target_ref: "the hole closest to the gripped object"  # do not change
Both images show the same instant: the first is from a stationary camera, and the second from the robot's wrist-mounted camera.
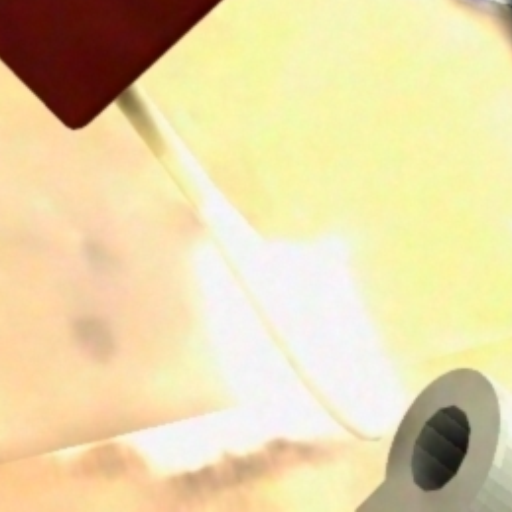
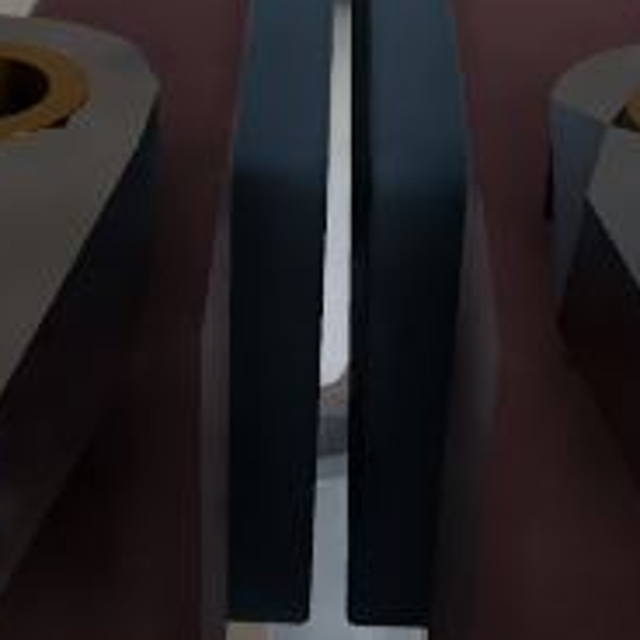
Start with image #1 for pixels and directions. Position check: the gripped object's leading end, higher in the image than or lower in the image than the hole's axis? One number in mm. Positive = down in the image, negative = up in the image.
2

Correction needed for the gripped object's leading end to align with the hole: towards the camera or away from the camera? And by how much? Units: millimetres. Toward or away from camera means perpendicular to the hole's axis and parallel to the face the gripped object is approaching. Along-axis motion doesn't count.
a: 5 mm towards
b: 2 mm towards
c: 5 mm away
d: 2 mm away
b

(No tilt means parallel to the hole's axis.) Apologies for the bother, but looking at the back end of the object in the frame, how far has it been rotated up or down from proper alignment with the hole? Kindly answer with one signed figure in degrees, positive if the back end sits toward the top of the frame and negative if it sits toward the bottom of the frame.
+15°

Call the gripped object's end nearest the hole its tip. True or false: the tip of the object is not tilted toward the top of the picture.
True
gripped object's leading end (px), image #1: (379, 435)
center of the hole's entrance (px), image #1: (439, 447)
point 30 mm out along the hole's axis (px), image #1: (121, 201)
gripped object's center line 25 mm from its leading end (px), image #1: (183, 171)
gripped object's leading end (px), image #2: (322, 380)
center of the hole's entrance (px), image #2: (323, 436)
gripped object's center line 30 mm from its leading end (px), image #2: (336, 58)
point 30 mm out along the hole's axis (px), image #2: (285, 70)
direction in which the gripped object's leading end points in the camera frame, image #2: [-0.02, 0.81, 0.59]
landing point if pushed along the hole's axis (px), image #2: (325, 416)
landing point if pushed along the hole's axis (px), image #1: (413, 461)
